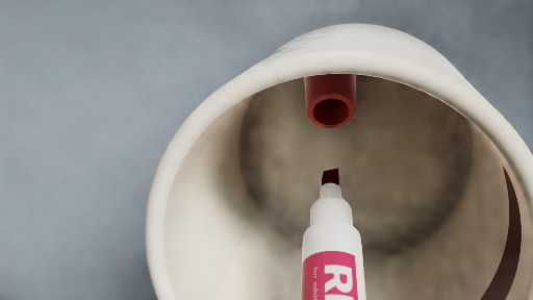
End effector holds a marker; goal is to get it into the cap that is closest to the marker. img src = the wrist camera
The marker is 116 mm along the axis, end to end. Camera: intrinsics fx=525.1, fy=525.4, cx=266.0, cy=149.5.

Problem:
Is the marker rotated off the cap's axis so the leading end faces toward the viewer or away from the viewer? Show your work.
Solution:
If it were straight, the marker would be seen about 50° from end-on
It's seen about 48° from end-on
Its rear end leans 50 - 48 = 2° toward the viewer, so its leading end points away from the viewer
Answer: Away

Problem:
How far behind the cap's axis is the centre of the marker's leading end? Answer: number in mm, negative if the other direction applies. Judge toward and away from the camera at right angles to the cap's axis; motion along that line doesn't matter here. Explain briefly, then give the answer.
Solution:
Leading end at (331, 171), cap at (331, 112)
Gap along the axis ≈ 24.3 mm
Pushed straight in, it lands at (329, 116)
Its miss has a component of 3.9 px away from the viewer
Scale that way ≈ 2.14 px/mm
Offset = 3.9 / 2.14 = 1.8 mm
Answer: 1.8

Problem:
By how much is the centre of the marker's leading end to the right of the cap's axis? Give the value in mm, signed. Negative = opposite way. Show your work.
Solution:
Leading end at (331, 171), cap at (331, 112)
Gap along the axis ≈ 24.3 mm
Pushed straight in, it lands at (329, 116)
Its miss has a component of 1.5 px to the left
Scale that way ≈ 2.98 px/mm
Offset = 1.5 / 2.98 = 0.5 mm
Answer: -0.5

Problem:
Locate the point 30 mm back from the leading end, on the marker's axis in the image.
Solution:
(334, 254)

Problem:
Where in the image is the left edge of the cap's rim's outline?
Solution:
(312, 113)

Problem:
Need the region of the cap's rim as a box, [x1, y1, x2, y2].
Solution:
[312, 98, 349, 125]
